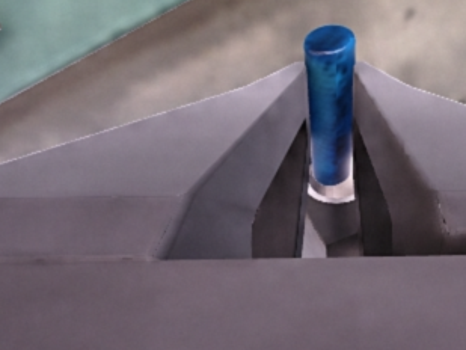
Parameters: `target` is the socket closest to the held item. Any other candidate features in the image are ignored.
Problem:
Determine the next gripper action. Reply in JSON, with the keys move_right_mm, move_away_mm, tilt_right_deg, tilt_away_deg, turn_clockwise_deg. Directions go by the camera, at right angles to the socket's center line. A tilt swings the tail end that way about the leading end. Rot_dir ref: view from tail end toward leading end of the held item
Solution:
{"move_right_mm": 1.7, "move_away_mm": 0.5, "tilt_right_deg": 0, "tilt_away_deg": 10, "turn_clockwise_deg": 0}
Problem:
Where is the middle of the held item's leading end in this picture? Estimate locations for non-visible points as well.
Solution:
(332, 172)
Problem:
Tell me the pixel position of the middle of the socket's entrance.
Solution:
(339, 176)
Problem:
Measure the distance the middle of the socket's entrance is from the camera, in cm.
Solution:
12.3 cm
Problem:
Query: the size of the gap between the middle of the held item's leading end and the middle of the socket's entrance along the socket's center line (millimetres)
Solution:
2.0 mm
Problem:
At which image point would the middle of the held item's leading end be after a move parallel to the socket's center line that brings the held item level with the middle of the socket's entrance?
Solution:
(332, 177)
